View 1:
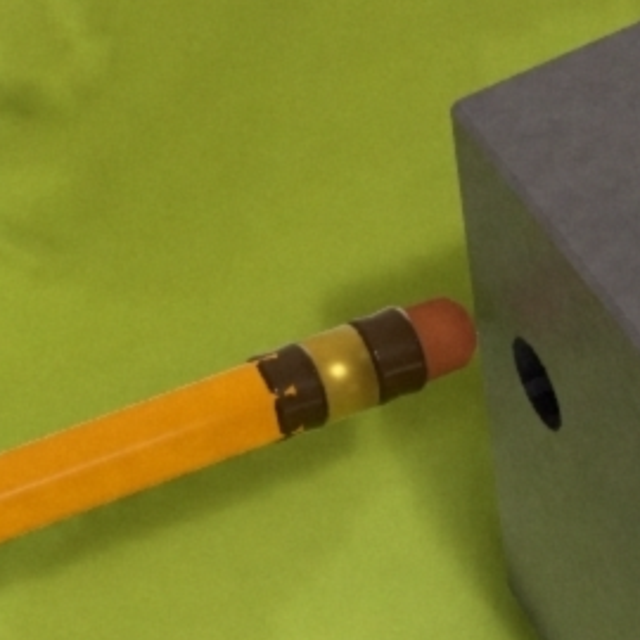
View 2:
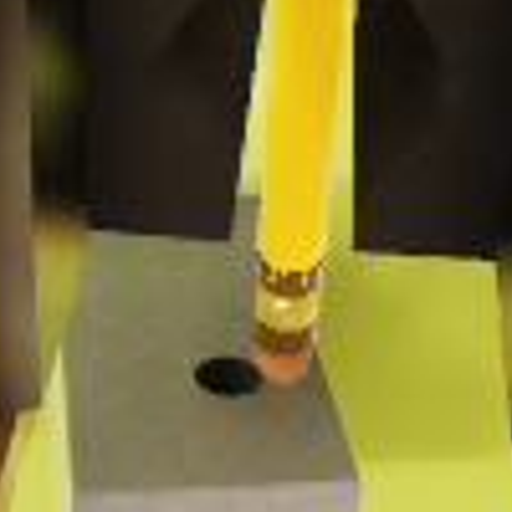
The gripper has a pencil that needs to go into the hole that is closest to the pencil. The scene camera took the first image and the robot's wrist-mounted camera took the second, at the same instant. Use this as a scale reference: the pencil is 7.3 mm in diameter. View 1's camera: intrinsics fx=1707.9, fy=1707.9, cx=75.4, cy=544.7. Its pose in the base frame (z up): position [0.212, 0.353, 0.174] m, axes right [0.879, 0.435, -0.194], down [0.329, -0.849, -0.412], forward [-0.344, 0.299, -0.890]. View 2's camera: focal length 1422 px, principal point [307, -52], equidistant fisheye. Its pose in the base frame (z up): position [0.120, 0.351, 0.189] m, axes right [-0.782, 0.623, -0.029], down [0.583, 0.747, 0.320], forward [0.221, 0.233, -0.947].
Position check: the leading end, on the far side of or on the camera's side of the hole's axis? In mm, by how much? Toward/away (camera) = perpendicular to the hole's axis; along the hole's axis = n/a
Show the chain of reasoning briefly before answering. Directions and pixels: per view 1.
View 1: leading end at [467, 326], hole at [536, 384]
View 2: leading end at [282, 370], hole at [228, 376]
Let g be the gap along the axis, d the offset away from view 1's camera, and s the offset downward in view 1
s ≈ -6.5 mm
In view 1 it looks 3.2 mm out along the axis: 0.97 g + 0.26 d + 0.01 s = 3.2
In view 2 it looks 6.2 mm across the axis (right is positive): 0.49 d - 0.87 s = 6.2
Solving: g = 3.1 mm, d = 1.1 mm
Answer: Far side, 1.1 mm
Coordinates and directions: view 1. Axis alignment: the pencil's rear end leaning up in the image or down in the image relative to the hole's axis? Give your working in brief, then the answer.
Leading end at [467, 326]
30 mm back along its center line: [123, 452]
If it were straight, that would be at [127, 472]
The difference has a component of 18.5 px up in the image
At about 12.43 px/mm, that's 18.5 / 12.43 = 1.5 mm
Its rear end leans asin(1.5 / 30) = 3° that way, so its leading end points down in the image
Answer: Up
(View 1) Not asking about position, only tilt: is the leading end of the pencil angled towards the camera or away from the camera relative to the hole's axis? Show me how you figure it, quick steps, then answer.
If it were straight, the pencil would be seen about 76° from end-on
It's seen about 70° from end-on
Its rear end leans 76 - 70 = 6° towards the camera, so its leading end points away from the camera
Answer: Away
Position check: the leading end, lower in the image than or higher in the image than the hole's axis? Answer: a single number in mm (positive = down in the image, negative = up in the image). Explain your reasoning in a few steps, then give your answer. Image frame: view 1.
Leading end at [467, 326], hole at [536, 384]
Gap along the axis ≈ 3.0 mm
Pushed straight in, it lands at [501, 311]
Its miss has a component of 80.6 px up in the image
Scale that way ≈ 12.37 px/mm
Offset = 80.6 / 12.37 = 6.5 mm
Answer: -6.5
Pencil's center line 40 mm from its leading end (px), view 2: [303, 81]
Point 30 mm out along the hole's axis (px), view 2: [243, 155]
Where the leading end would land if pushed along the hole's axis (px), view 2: [280, 390]
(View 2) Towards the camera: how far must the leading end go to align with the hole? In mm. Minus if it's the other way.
-2.1
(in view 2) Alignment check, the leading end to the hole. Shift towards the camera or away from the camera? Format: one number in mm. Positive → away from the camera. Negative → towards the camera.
2.1
